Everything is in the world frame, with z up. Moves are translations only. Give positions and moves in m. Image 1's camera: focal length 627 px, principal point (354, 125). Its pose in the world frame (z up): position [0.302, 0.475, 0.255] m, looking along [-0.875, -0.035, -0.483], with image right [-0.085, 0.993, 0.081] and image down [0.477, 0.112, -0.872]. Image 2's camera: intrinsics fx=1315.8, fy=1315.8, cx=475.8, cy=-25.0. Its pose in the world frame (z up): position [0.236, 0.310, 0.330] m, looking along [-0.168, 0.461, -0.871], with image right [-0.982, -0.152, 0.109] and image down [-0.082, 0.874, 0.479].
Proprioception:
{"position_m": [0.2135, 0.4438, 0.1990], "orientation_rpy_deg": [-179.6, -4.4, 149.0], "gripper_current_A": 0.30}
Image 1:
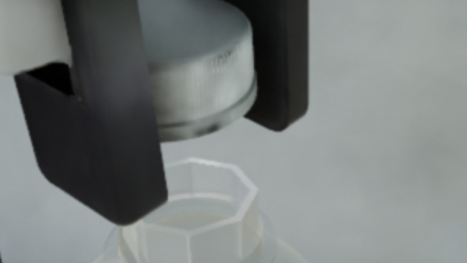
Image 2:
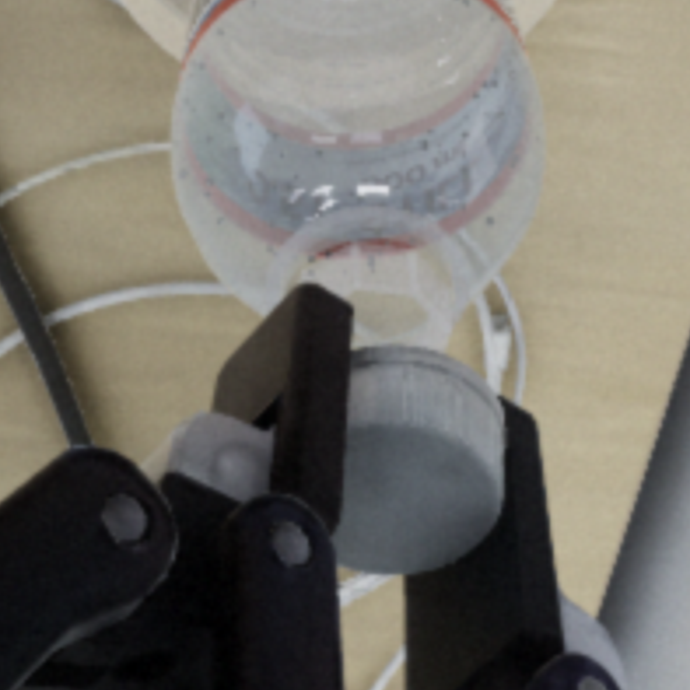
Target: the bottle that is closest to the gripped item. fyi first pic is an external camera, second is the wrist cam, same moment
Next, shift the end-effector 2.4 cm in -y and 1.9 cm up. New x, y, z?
[0.2135, 0.4198, 0.2180]
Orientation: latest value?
[-179.6, -4.4, 149.0]
